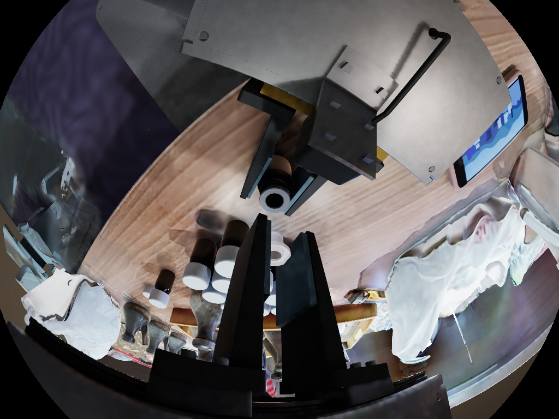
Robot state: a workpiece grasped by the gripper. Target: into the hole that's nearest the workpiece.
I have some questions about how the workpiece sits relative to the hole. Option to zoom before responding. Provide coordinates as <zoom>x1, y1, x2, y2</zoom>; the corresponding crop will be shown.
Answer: <zoom>210, 150, 320, 260</zoom>
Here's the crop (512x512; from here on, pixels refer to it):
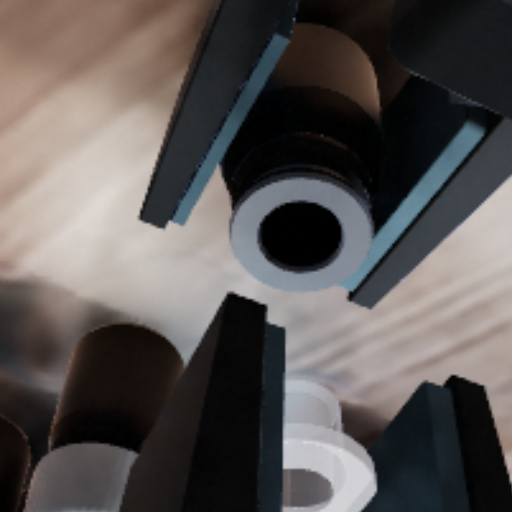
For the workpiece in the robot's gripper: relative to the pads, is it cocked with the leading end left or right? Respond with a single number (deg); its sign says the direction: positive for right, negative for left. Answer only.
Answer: 0
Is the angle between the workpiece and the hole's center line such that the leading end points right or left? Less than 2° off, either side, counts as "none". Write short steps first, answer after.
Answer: Leading end at x=296, y=410
10 mm back along its center line: x=295, y=476
If it were straight, that would be at x=295, y=476
The difference has a component of 0.2 px right
At about 9.36 px/mm, that's 0.2 / 9.36 = 0.0 mm
Its rear end leans asin(0.0 / 10) = 0° that way
So: none
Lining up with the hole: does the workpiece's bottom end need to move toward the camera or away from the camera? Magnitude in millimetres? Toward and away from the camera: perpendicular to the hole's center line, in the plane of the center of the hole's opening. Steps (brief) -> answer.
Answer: Leading end at x=296, y=410, hole at x=301, y=237
Gap along the axis ≈ 25.8 mm
Pushed straight in, it lands at x=298, y=273
Its miss has a component of 36.1 px away from the camera
Scale that way ≈ 6.03 px/mm
Offset = 36.1 / 6.03 = 6.0 mm
So: Toward, 6.0 mm
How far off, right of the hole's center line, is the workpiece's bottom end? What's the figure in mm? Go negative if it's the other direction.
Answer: -0.2
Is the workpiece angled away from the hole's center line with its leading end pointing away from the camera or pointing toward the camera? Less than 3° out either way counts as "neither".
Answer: neither
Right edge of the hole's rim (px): x=342, y=238
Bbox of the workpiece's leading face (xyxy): [252, 378, 340, 439]
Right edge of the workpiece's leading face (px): x=340, y=410
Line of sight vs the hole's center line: 35°
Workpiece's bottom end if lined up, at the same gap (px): x=298, y=372
